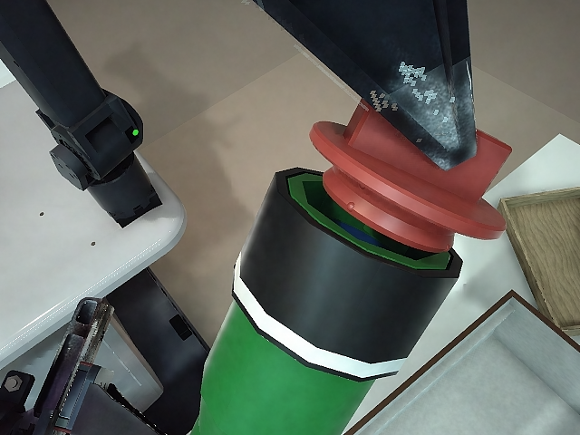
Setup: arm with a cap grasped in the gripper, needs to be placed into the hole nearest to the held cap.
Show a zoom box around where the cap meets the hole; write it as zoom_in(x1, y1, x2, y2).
zoom_in(230, 80, 490, 340)
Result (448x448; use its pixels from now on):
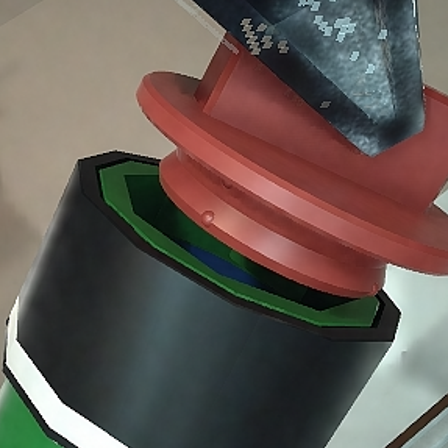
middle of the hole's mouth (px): (240, 235)
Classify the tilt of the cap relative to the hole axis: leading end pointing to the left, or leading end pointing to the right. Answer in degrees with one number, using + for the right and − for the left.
-2
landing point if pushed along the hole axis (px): (252, 252)
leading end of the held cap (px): (266, 227)
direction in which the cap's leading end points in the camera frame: [-0.42, 0.84, 0.35]
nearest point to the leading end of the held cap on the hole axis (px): (253, 211)
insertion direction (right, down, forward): [-0.39, 0.85, 0.36]
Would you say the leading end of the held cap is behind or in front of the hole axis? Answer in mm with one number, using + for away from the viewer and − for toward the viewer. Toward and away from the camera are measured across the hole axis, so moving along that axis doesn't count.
-5.5
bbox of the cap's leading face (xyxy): [155, 164, 376, 301]
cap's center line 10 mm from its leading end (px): (296, 175)
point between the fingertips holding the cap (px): (372, 128)
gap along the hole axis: 4.8 mm
